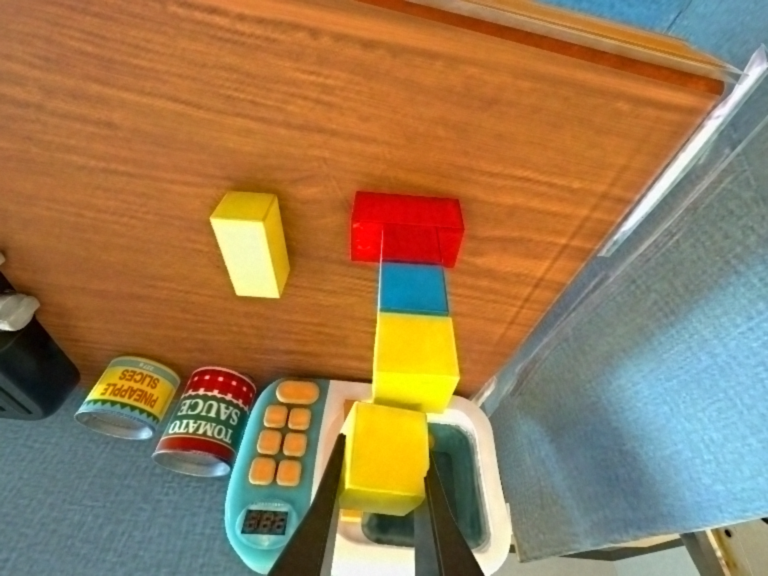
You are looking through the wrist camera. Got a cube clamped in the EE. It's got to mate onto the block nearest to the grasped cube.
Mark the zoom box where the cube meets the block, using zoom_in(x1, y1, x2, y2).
zoom_in(260, 320, 510, 570)
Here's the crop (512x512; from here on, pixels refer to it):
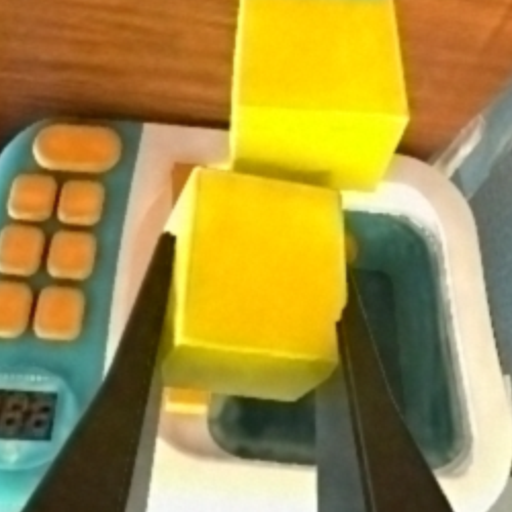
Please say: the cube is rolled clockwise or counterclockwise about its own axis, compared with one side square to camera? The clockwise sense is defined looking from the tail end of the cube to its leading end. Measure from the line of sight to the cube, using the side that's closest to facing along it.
Clockwise
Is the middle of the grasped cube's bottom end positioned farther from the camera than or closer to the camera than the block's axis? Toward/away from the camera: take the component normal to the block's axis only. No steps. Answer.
Farther
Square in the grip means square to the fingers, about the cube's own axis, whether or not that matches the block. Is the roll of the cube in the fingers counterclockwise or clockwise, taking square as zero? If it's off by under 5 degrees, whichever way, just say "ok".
Clockwise
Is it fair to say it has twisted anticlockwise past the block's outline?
No
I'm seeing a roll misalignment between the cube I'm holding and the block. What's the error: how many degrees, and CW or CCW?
12° CW
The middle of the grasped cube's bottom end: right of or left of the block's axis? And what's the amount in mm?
Left, 11.9 mm
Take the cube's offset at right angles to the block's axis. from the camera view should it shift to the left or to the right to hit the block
to the right
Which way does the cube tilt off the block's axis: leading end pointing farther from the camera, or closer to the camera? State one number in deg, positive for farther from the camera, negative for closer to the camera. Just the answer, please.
-1
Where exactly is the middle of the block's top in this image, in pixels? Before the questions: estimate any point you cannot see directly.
(311, 154)
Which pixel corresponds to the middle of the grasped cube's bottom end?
(249, 208)
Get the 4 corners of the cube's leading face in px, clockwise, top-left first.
(195, 163), (344, 188), (294, 245), (164, 225)
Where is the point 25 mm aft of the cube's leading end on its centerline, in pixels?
(243, 347)
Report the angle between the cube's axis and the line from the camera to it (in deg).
67 degrees
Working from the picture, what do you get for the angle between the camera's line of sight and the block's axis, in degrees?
62 degrees
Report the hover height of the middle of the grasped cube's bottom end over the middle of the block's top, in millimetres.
3.3 mm
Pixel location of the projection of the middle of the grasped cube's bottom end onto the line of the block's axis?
(312, 171)
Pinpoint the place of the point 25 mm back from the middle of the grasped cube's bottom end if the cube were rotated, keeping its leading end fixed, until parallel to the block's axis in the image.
(243, 347)
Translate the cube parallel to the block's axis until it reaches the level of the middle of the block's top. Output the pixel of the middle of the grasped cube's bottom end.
(250, 192)
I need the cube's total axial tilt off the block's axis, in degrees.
1 degree
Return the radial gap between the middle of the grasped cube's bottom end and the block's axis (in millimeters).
20.0 mm
